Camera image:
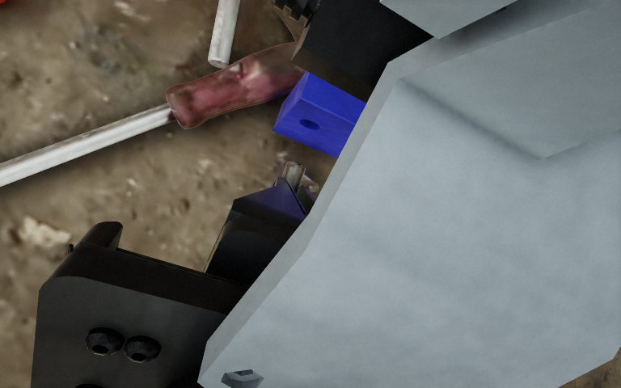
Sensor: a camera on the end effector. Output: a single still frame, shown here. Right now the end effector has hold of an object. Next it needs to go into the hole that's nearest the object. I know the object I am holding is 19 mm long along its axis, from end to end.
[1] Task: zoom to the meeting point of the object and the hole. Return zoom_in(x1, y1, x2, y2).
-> zoom_in(260, 100, 370, 210)
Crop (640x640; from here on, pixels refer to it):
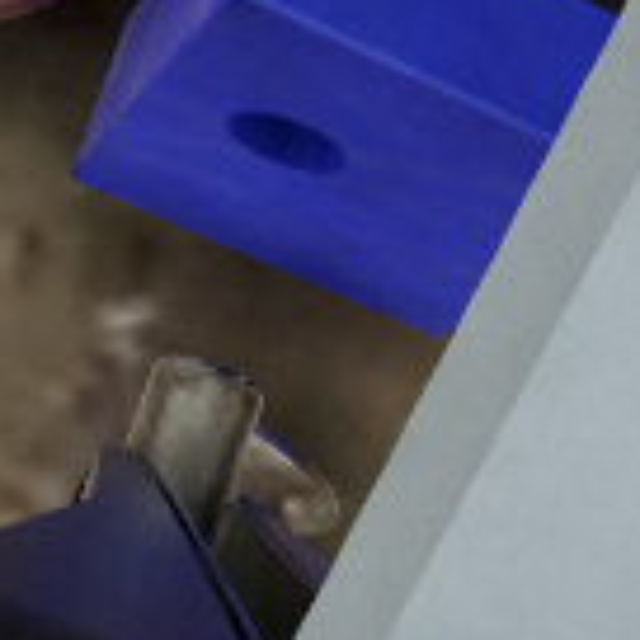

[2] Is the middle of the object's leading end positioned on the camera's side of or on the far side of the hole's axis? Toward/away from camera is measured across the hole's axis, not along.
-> camera's side

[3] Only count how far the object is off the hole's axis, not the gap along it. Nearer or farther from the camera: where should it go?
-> farther

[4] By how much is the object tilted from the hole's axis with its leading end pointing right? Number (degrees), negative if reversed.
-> 1
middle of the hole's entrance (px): (285,142)
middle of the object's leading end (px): (212,375)
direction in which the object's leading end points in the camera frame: [0.32, -0.93, 0.16]
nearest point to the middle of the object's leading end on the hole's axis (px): (199,388)
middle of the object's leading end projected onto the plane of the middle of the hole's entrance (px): (301,120)
